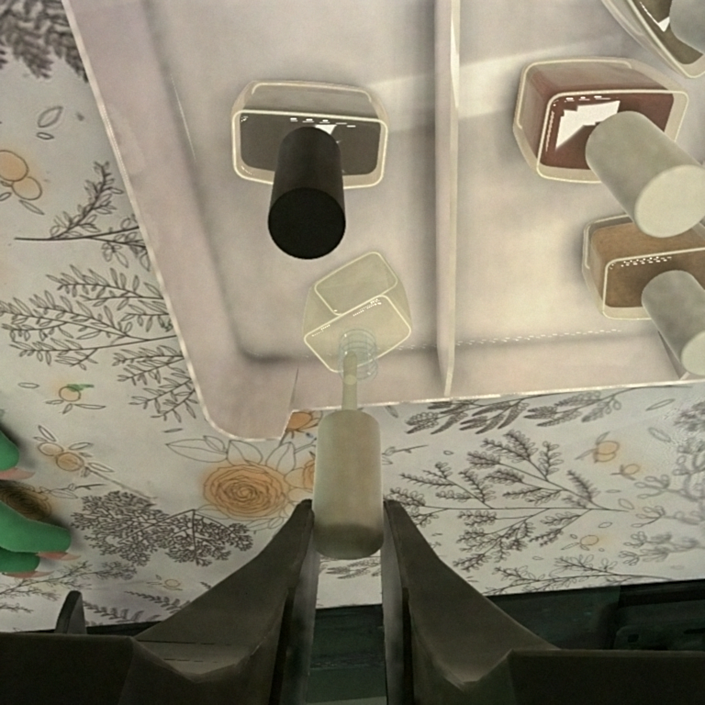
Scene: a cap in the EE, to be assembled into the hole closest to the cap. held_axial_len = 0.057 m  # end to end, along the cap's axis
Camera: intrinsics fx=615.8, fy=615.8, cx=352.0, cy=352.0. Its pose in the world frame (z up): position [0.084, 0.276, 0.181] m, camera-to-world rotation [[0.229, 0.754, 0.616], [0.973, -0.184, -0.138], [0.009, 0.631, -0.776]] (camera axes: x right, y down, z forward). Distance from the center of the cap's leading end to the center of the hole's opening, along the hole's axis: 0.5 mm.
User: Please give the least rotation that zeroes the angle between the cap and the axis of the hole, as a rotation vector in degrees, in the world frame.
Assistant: [-2, -4, 0]

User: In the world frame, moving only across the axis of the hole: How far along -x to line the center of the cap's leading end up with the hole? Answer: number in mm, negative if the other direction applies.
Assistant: -7.6

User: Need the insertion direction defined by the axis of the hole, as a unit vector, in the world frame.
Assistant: [0.00, 0.00, -1.00]

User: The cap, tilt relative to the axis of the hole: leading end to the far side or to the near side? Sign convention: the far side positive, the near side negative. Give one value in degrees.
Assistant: -4.3

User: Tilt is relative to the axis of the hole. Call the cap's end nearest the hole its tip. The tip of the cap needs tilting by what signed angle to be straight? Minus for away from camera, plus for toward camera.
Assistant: -4.3°

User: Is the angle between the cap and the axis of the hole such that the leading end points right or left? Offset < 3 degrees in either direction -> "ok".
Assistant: ok
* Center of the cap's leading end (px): [350, 353]

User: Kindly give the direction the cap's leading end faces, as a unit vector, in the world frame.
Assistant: [-0.07, 0.04, -1.00]
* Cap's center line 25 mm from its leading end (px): [349, 423]
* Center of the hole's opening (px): [358, 372]
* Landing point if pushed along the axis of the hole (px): [350, 352]

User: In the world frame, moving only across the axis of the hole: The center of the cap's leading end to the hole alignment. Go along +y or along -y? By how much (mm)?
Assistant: +y, 0.5 mm
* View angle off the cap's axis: 43.6 degrees

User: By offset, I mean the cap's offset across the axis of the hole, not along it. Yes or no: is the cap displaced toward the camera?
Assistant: Yes
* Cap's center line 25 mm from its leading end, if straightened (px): [351, 418]
